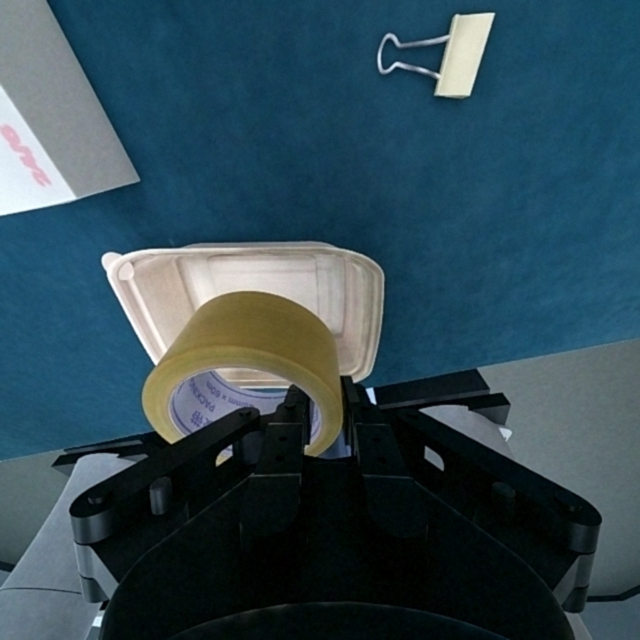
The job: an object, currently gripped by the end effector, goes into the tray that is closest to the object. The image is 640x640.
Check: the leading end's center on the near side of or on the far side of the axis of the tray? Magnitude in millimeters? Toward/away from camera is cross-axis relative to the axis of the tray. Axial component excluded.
3.6 mm to the near side
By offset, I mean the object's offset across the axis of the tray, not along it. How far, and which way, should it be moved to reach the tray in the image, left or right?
8.3 mm left
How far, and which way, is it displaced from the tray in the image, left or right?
8.3 mm right
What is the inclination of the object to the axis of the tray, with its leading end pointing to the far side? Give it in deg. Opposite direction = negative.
1
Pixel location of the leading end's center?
[262, 355]
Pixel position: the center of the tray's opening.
[257, 331]
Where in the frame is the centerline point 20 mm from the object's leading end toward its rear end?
[256, 378]
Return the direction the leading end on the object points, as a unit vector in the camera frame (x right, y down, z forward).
[0.00, -0.56, 0.83]
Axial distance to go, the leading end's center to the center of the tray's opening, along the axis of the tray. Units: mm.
26.9 mm
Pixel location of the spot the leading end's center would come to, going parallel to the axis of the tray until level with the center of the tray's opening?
[269, 331]
